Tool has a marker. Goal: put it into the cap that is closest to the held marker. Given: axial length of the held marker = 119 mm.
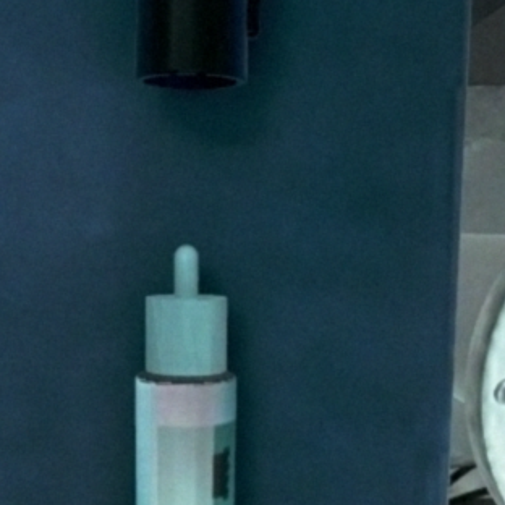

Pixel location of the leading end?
[186, 244]

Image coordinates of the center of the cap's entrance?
[190, 81]

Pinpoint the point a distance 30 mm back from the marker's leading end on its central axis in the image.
[185, 437]

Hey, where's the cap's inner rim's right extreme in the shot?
[239, 82]

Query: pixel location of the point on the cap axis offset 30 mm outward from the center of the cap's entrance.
[188, 292]

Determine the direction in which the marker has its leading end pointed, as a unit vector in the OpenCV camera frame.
[0.00, -0.97, -0.25]

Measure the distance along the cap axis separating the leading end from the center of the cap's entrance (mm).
23 mm

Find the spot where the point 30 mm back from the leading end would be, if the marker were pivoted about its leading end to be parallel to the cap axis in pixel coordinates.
[184, 437]

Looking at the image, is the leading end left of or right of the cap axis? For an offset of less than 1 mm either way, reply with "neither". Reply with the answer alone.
neither

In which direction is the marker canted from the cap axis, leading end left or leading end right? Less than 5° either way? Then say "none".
none

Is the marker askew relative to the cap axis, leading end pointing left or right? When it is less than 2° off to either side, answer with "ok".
ok
